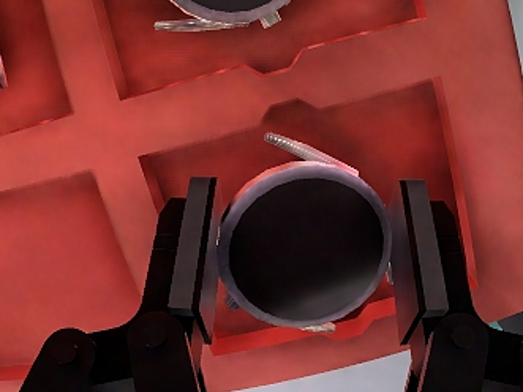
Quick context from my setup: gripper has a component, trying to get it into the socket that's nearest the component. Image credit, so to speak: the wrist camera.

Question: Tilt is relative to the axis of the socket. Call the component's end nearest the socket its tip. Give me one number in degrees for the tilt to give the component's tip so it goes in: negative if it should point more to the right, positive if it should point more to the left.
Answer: -8°

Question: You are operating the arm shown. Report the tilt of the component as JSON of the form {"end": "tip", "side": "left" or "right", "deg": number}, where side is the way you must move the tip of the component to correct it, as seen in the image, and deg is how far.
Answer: {"end": "tip", "side": "right", "deg": 8}

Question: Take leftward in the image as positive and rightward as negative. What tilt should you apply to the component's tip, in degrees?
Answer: -8°

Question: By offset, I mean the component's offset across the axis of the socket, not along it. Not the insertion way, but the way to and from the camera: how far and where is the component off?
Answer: 5.1 mm too close to the camera

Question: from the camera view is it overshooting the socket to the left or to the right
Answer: to the left
